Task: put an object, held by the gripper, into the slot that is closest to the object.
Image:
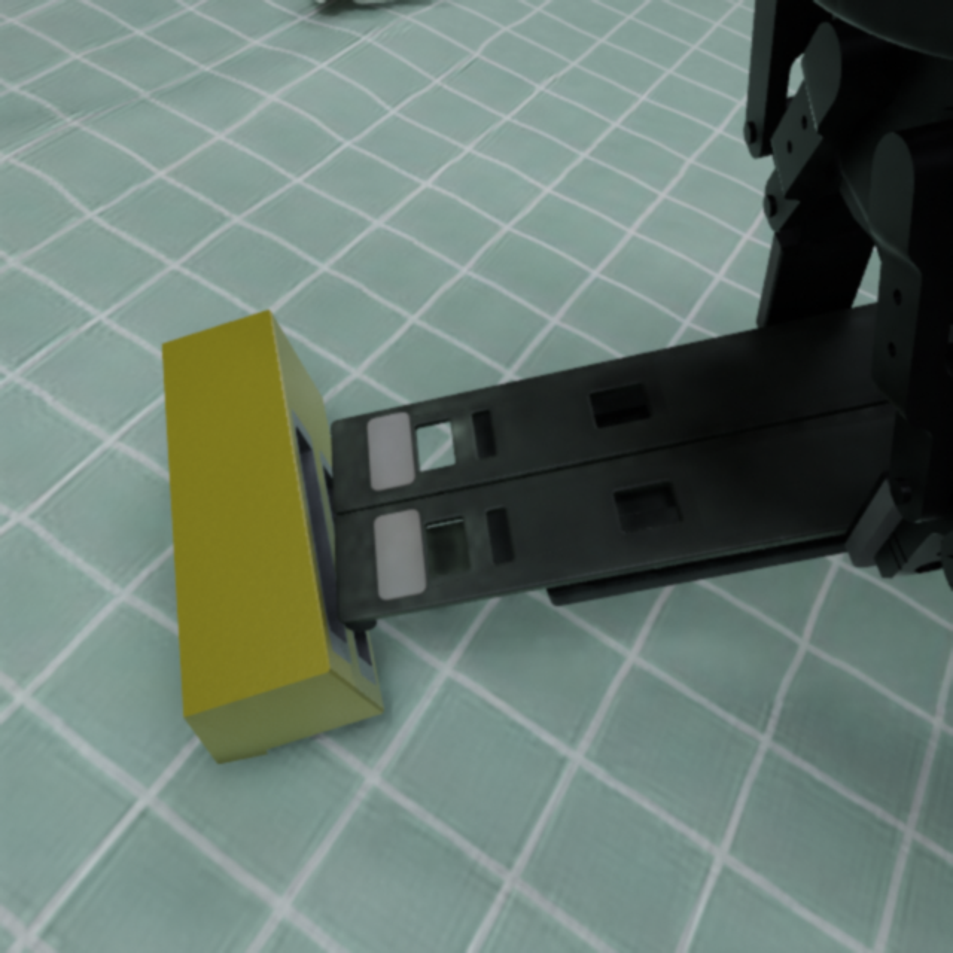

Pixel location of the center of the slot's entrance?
[319, 529]
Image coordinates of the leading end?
[339, 522]
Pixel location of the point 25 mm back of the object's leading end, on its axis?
[429, 503]
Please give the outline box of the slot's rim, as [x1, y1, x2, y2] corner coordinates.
[294, 423, 347, 645]
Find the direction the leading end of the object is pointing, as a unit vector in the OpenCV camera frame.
[-0.97, 0.20, 0.10]
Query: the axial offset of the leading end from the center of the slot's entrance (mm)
5.6 mm
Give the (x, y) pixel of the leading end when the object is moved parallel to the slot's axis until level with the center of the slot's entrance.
[319, 528]
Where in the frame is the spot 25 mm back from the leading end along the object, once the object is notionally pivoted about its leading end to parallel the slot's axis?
[428, 494]
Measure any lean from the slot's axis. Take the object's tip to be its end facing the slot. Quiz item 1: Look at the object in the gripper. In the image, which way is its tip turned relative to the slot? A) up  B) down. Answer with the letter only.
A
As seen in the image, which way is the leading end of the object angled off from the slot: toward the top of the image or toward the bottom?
top
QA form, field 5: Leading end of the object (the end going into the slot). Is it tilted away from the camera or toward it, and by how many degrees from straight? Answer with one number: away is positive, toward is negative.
5°
